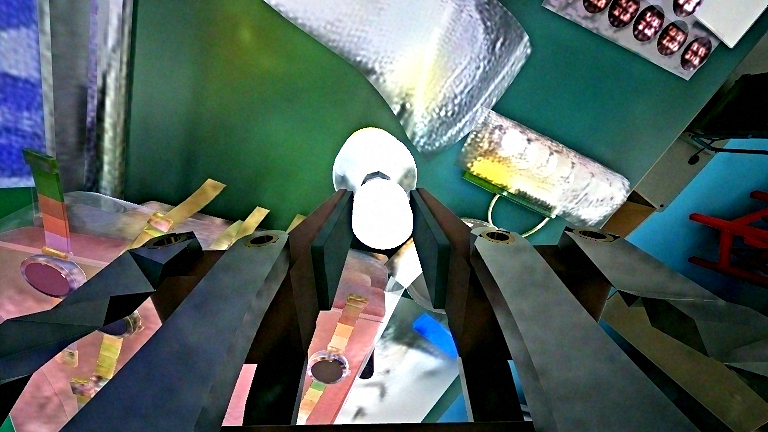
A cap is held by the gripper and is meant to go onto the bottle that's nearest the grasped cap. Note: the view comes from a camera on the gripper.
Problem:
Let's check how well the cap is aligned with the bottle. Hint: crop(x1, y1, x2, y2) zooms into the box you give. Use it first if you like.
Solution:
crop(330, 150, 440, 260)
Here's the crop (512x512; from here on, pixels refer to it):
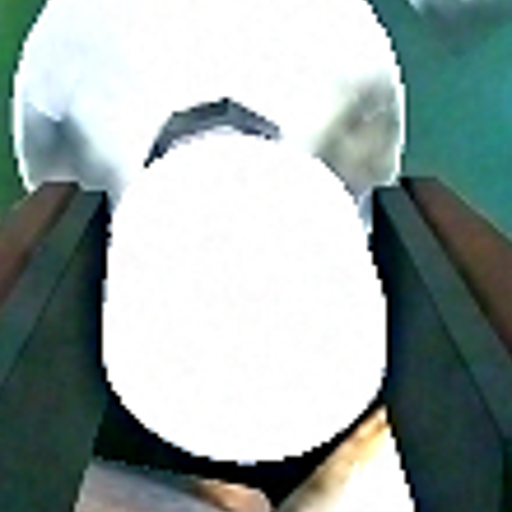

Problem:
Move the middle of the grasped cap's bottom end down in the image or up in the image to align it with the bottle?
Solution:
down

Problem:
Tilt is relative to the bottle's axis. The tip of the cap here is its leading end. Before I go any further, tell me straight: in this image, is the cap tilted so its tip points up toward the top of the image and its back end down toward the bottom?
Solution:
Yes

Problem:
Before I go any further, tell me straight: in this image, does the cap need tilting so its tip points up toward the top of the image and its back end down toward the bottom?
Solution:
No
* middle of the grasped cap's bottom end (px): (236, 254)
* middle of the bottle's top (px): (218, 196)
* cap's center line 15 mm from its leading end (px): (237, 331)
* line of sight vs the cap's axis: 29.8°
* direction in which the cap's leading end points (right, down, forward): [-0.02, -0.54, 0.84]

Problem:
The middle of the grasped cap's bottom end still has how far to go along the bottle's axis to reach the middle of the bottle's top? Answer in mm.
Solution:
Can't tell exactly when looking along the axis: probably 31 to 47 mm. A look from the side would help.
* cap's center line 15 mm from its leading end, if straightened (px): (238, 301)
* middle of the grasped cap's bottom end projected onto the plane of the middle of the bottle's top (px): (233, 178)
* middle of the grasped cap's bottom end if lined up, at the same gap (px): (216, 278)
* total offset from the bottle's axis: 4 mm
